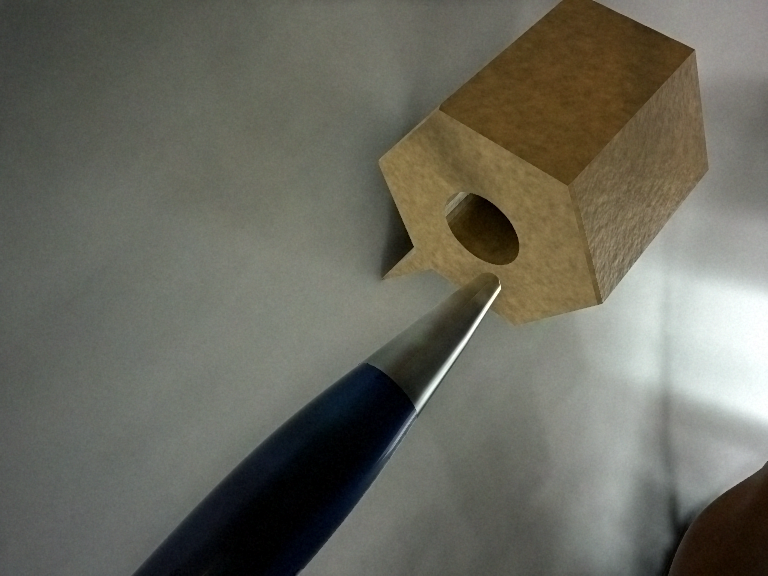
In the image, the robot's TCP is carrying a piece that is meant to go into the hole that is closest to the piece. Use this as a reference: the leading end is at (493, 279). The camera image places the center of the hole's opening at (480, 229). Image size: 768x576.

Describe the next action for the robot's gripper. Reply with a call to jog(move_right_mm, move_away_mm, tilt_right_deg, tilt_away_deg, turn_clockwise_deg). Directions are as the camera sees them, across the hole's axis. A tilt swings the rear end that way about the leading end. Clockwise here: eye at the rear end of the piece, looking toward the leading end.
jog(-5.2, 2.7, 1, -1, 0)
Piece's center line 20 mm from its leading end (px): (378, 398)
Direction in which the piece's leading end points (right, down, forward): [0.67, -0.62, 0.41]
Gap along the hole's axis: 6 mm
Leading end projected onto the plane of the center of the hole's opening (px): (521, 249)
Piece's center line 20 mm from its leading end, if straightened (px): (382, 400)
